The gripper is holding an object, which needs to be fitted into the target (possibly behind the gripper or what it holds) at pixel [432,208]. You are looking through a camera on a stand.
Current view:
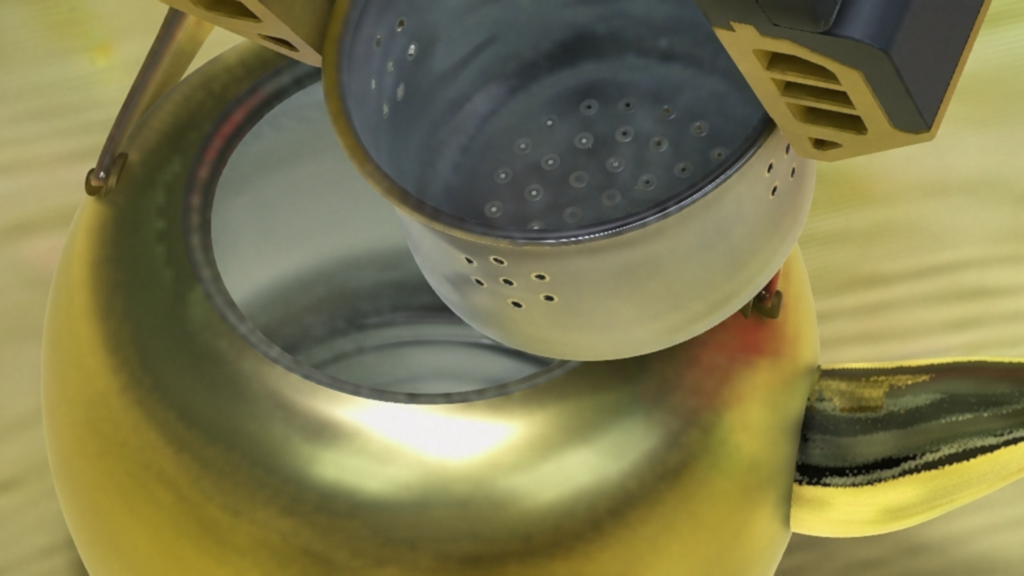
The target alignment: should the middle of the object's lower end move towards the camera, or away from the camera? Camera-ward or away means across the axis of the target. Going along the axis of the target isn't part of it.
Away
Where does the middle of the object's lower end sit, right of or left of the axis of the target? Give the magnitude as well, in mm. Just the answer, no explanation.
Right, 29 mm
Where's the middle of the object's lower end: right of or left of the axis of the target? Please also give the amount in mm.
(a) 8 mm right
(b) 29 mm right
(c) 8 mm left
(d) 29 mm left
b
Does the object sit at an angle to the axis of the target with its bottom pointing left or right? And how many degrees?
Right, 12°
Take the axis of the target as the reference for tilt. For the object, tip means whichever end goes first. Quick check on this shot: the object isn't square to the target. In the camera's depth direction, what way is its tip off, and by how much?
Away from the camera, 6°
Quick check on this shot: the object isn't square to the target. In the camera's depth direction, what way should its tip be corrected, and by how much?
Toward the camera, 6°
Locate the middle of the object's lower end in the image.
(614, 196)
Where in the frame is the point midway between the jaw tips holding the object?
(584, 77)
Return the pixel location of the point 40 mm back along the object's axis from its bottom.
(566, 46)
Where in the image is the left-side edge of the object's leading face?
(426, 217)
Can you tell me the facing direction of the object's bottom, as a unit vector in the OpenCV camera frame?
[0.20, 0.54, 0.82]
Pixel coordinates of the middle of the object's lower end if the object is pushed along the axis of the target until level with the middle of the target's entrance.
(612, 261)
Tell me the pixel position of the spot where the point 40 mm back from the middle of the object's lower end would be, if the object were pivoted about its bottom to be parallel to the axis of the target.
(620, 21)
